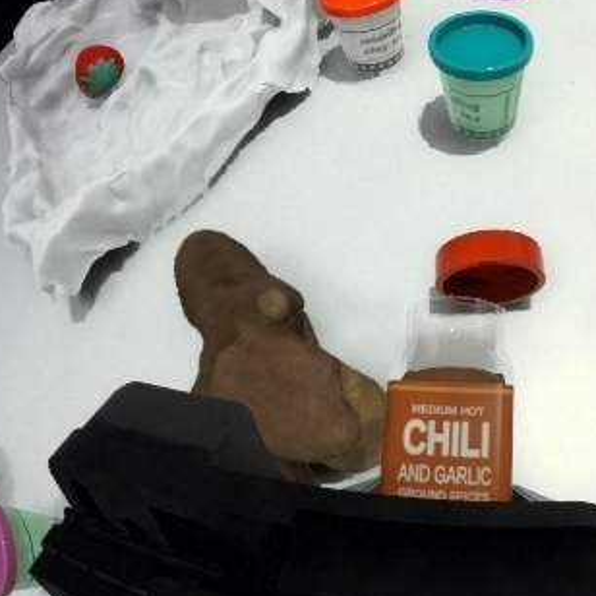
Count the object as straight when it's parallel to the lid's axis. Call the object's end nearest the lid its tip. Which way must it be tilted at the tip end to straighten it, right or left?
left
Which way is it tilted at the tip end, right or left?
right
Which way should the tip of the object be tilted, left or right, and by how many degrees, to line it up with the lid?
Left, 4.7 degrees
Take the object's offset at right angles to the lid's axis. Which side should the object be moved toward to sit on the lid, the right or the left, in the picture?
right
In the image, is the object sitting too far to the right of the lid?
No
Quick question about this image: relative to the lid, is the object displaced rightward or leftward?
It's displaced leftward.
